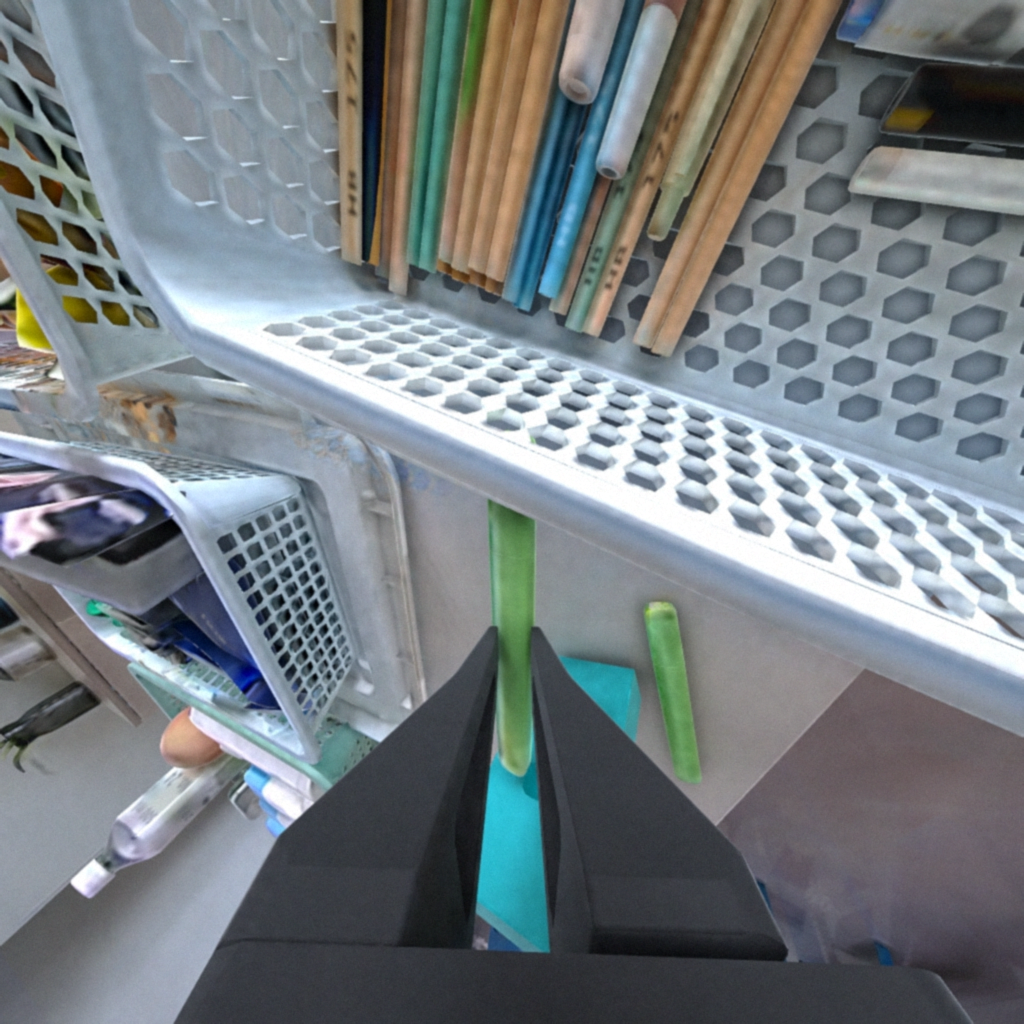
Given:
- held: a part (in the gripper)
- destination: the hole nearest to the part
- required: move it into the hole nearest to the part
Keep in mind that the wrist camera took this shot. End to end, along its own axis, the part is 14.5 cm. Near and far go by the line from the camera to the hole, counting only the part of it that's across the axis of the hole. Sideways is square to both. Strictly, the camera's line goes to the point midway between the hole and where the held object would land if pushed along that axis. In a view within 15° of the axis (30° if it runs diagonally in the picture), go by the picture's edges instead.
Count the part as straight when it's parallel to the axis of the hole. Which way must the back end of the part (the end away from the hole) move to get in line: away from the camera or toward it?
Away from the camera
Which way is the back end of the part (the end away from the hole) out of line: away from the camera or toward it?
Toward it
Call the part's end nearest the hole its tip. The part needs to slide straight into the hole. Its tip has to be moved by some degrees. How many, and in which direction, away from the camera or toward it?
7 degrees, toward the camera.
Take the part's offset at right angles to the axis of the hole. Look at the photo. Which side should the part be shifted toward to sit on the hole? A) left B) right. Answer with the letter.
B
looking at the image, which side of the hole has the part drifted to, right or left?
left
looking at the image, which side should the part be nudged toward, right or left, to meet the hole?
right
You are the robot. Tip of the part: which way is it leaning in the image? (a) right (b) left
b
